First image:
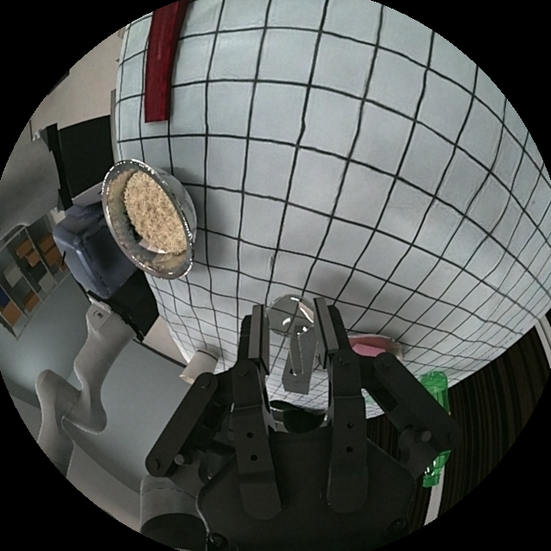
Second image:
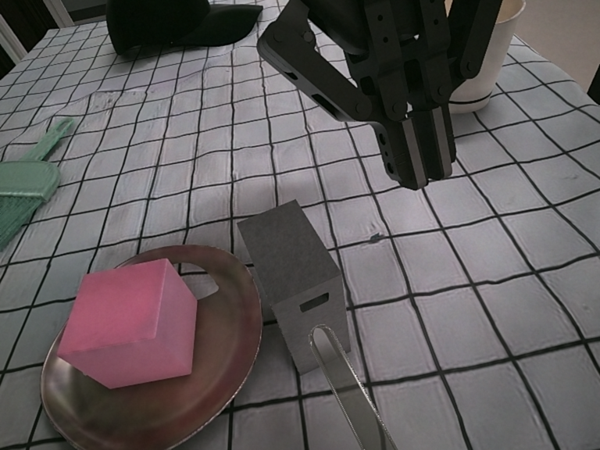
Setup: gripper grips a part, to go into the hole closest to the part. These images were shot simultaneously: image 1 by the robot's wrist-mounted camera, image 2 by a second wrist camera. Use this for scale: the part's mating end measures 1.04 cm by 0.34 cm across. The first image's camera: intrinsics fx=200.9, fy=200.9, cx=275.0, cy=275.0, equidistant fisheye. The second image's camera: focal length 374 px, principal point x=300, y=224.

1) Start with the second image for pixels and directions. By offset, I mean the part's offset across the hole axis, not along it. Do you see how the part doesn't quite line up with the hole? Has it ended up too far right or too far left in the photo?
It's ended up too far left.
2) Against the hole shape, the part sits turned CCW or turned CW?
CCW
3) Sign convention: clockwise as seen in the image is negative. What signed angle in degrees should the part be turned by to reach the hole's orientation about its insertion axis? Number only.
-18.6
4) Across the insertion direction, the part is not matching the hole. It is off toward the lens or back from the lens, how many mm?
Toward the lens, 9.1 mm.
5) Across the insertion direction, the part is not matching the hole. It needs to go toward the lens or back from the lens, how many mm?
Back from the lens, 9.1 mm.
